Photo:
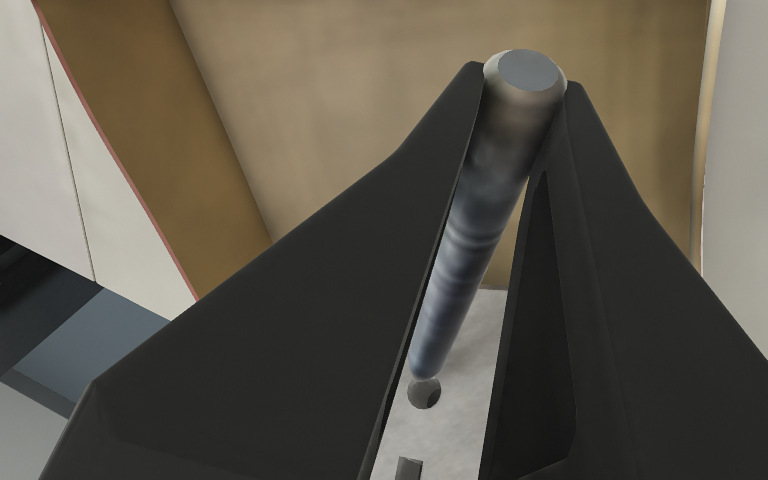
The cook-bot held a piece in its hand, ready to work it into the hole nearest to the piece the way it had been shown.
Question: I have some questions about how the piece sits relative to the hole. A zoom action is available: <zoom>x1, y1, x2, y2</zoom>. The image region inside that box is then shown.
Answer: <zoom>330, 290, 480, 440</zoom>
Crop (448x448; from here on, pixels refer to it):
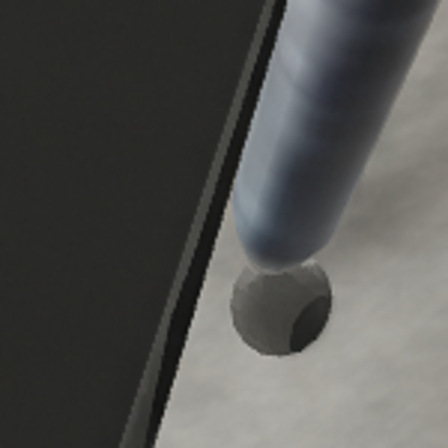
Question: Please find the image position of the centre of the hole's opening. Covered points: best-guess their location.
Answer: (280, 301)
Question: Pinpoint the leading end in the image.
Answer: (270, 250)
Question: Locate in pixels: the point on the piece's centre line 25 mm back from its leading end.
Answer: (294, 182)
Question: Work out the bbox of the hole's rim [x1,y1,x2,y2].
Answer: [231, 248, 331, 356]
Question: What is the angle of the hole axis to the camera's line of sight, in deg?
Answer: 24.0
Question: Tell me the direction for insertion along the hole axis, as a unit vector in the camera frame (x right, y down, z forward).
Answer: [0.39, 0.46, 0.80]
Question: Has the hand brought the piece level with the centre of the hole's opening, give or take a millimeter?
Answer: no
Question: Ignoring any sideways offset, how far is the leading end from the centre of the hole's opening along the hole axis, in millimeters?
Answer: 9 mm
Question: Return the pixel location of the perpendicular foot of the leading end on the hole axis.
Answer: (257, 285)
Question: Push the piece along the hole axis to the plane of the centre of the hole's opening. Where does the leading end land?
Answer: (293, 267)
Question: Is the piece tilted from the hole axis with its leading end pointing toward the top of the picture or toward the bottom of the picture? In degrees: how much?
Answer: 1.0° down
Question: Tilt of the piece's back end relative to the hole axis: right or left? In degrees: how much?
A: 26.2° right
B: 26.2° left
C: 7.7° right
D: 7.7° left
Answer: A
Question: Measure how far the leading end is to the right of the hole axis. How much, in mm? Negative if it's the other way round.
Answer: 2
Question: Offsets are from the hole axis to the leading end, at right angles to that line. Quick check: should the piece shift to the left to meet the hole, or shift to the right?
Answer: It should shift to the left.
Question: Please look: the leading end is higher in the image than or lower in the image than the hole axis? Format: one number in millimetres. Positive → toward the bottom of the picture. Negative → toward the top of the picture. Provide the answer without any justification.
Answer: -4
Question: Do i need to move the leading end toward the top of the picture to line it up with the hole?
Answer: no
